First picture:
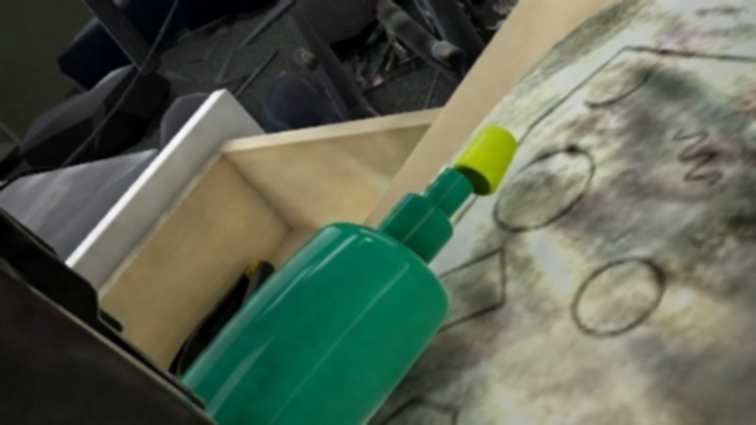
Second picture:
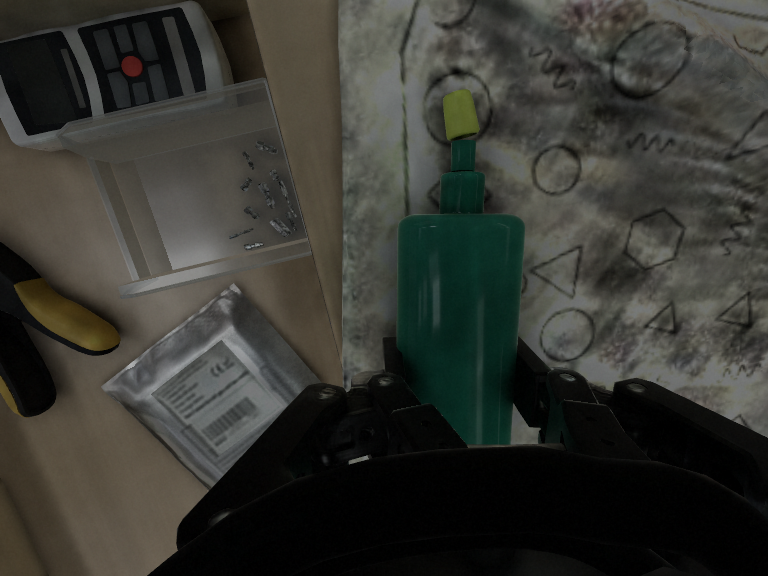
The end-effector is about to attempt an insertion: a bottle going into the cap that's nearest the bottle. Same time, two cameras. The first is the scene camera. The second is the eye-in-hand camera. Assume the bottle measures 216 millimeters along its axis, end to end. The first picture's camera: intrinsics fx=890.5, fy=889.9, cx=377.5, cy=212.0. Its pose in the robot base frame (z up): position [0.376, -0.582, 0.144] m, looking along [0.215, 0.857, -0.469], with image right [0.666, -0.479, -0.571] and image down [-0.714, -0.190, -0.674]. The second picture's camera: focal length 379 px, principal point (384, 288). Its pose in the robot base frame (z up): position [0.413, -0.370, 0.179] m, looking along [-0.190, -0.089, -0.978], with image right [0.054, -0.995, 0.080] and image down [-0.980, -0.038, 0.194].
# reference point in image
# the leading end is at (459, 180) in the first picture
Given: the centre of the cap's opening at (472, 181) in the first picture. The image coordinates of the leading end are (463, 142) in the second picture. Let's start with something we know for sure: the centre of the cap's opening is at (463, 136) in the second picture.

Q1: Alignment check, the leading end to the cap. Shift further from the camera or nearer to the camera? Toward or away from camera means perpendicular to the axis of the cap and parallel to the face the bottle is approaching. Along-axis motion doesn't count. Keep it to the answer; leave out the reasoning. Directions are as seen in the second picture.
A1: further
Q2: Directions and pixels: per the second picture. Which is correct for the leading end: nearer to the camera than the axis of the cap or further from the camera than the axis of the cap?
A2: nearer
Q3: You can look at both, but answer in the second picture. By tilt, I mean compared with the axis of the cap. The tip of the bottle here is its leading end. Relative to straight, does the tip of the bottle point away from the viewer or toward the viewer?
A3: away
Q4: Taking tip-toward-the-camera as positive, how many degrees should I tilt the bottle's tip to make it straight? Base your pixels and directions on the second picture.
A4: 4.2 degrees
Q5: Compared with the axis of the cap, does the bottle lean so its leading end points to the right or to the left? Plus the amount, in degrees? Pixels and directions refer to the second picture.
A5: right, 11.6°
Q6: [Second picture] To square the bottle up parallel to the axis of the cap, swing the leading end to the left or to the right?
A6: left
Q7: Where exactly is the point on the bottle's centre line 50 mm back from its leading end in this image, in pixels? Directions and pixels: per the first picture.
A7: (321, 339)
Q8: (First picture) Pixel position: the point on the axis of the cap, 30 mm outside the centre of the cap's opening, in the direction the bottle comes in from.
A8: (410, 277)
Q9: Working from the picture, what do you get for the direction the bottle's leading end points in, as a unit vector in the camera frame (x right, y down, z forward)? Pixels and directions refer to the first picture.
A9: [0.64, -0.72, 0.27]
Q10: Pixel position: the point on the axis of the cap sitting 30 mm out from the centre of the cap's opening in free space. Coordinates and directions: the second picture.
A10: (476, 218)
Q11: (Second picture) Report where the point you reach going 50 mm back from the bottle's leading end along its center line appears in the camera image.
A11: (458, 279)
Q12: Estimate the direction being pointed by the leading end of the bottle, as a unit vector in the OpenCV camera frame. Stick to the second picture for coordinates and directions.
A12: [0.00, -0.98, -0.19]
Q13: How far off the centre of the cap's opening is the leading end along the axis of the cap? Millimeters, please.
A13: 2.2 mm
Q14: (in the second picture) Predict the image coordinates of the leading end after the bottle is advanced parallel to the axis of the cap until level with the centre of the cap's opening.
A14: (462, 135)
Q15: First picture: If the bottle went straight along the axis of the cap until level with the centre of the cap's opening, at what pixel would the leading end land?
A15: (463, 173)
